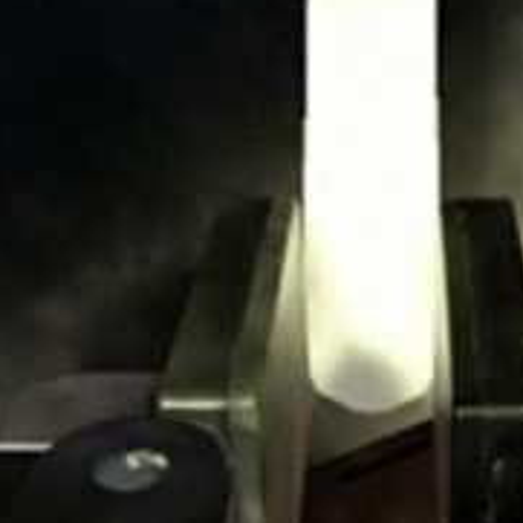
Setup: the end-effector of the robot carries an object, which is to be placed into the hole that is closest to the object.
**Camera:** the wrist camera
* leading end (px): [373, 408]
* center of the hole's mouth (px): [395, 457]
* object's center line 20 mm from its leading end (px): [368, 215]
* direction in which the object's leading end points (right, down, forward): [0.04, 0.94, 0.33]
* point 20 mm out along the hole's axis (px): [304, 284]
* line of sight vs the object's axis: 57 deg
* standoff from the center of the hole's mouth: 5.8 mm
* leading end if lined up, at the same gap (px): [369, 408]
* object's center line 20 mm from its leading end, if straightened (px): [280, 230]
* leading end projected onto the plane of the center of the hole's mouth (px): [399, 456]

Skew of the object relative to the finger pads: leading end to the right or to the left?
right

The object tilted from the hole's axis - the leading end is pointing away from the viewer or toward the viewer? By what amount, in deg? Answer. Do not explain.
8 deg away

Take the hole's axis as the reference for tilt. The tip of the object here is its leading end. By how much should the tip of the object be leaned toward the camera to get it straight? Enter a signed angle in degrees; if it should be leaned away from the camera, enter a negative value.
8°

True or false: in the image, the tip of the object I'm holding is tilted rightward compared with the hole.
False

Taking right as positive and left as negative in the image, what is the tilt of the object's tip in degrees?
-22°
